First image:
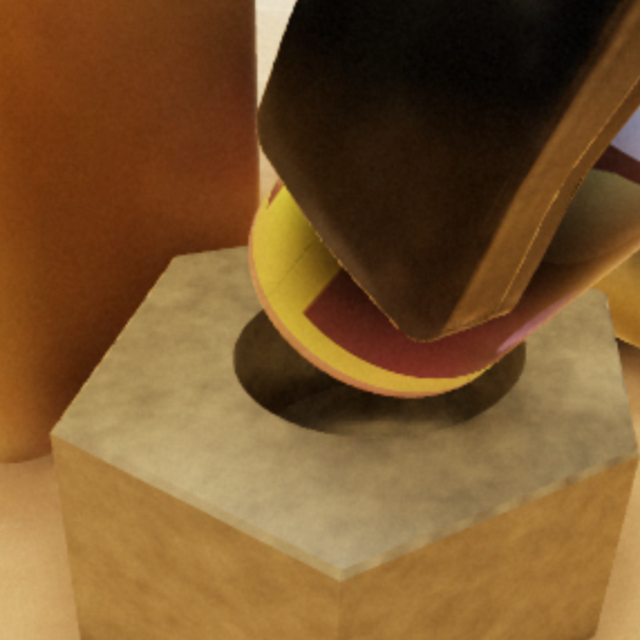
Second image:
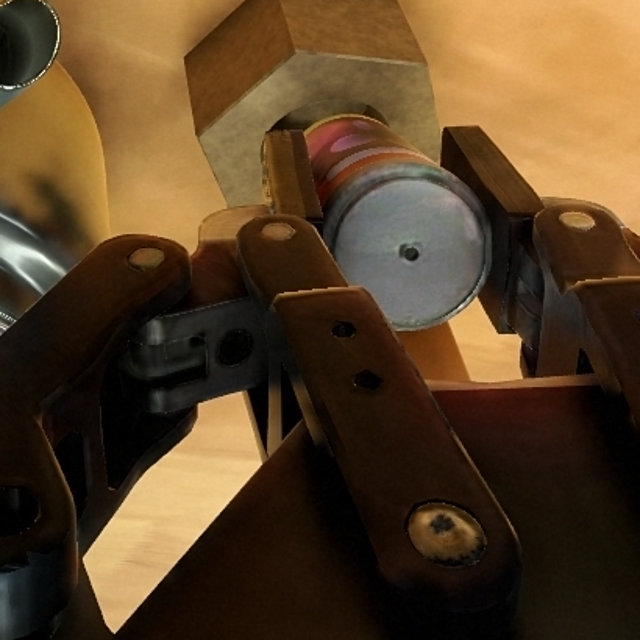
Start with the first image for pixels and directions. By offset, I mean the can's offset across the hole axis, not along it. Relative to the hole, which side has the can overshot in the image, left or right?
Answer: Left
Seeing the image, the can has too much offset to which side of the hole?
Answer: The left
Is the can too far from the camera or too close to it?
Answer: Too close to the camera, by 2.8 mm.
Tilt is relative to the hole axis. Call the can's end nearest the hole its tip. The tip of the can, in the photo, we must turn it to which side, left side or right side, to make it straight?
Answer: right
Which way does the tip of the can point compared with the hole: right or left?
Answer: Left
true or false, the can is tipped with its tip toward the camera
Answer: false
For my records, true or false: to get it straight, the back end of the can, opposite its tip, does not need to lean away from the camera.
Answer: False
